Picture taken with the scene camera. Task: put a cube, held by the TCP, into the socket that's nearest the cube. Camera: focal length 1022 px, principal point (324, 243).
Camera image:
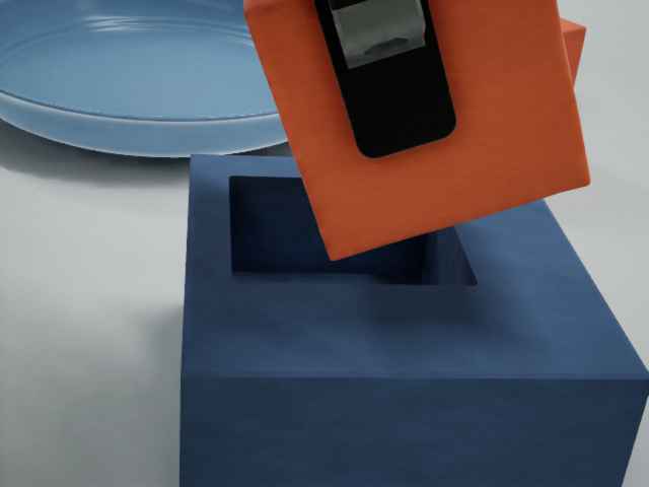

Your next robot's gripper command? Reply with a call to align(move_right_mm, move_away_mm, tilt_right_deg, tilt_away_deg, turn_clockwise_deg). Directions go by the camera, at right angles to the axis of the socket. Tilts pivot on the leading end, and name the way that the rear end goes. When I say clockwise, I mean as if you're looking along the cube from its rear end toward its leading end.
align(-22.7, 14.6, 20, 3, 0)

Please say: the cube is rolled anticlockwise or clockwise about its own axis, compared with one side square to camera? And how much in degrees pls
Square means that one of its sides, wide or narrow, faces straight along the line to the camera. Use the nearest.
4° anticlockwise
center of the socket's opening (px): (344, 226)
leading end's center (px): (437, 171)
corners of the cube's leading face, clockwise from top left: (311, 159), (525, 95), (593, 187), (330, 263)
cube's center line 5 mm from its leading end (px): (432, 154)
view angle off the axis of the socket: 62°
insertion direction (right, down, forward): [-0.08, 0.87, 0.49]
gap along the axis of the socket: 26.8 mm
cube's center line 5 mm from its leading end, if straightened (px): (439, 153)
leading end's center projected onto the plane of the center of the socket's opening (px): (423, 262)
